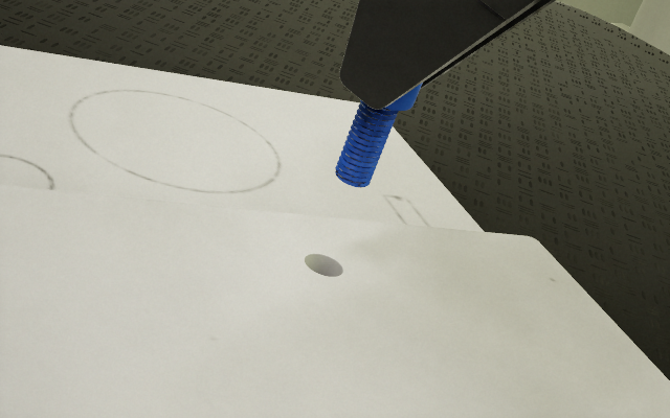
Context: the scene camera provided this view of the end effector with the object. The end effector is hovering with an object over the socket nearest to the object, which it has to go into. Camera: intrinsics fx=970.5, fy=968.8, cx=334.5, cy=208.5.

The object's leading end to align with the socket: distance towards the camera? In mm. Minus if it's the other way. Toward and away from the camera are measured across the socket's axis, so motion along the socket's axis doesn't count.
1.4

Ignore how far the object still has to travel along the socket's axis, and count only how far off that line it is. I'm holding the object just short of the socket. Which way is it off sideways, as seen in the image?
Left.

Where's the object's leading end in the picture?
(352, 176)

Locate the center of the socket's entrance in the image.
(324, 264)

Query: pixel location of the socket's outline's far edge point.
(327, 255)

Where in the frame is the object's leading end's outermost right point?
(369, 183)

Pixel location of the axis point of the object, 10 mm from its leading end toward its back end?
(367, 137)

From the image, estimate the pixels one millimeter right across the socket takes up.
4.4

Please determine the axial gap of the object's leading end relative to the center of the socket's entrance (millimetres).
22.1

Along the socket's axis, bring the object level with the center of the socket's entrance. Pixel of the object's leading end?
(321, 260)
